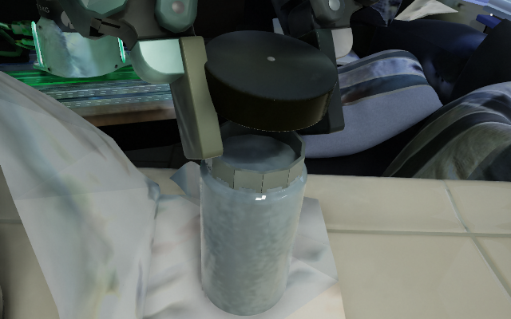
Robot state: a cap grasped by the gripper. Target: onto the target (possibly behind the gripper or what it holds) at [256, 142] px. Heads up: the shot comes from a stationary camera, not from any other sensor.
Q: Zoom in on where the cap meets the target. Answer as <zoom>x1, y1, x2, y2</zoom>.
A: <zoom>170, 20, 360, 210</zoom>
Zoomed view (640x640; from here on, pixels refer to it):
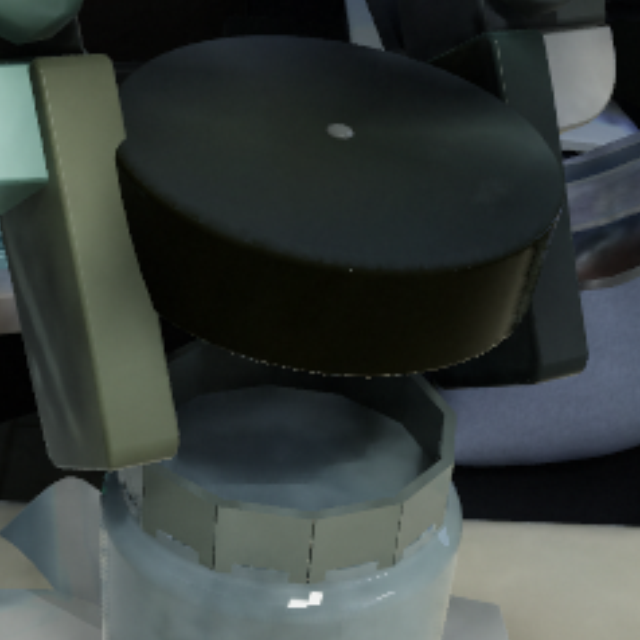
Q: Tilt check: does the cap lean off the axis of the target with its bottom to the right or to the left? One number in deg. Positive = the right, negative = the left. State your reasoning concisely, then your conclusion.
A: Bottom at (318, 243)
10 mm back along its center line: (335, 154)
If it were straight, that would be at (328, 148)
The difference has a component of 8.1 px to the right
At about 10.35 px/mm, that's 8.1 / 10.35 = 0.8 mm
Its top leans asin(0.8 / 10) = 5° that way, so its bottom points to the left
=> -5
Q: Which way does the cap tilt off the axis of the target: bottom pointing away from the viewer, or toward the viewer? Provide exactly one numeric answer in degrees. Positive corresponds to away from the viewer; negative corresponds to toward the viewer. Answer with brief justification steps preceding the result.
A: If it were straight, the cap would be seen about 65° from end-on
It's seen about 59° from end-on
Its top leans 65 - 59 = 6° toward the viewer, so its bottom points away from the viewer
=> 6
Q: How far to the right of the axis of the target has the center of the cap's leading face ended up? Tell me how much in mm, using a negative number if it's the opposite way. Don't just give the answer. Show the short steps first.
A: Bottom at (318, 243), target at (290, 414)
Gap along the axis ≈ 21.8 mm
Pushed straight on, it lands at (301, 421)
Its miss has a component of 11.8 px to the right
Scale that way ≈ 8.92 px/mm
Offset = 11.8 / 8.92 = 1.3 mm
=> 1.3
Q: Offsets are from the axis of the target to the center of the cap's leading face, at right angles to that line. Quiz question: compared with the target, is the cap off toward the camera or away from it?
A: Toward it
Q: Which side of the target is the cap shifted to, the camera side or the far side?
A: The camera side, 1.4 mm.
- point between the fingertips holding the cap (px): (329, 433)
